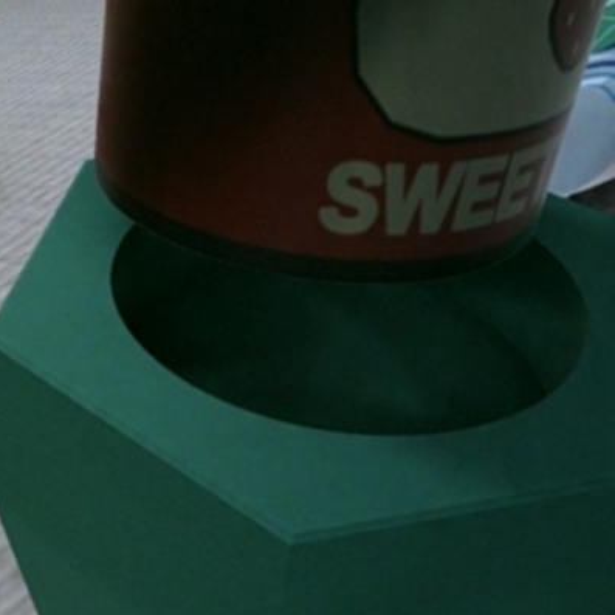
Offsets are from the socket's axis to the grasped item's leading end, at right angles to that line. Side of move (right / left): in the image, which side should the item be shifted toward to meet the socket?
Right
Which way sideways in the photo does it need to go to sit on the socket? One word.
right
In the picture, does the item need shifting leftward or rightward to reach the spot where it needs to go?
It needs shifting rightward.
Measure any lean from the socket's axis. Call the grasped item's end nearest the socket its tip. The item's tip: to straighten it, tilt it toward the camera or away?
Away, by 6°.
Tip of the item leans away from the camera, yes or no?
No
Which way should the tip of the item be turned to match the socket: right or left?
Right
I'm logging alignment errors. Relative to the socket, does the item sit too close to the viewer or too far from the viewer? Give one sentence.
It sits too far from the viewer.
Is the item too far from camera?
Yes
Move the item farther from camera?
No
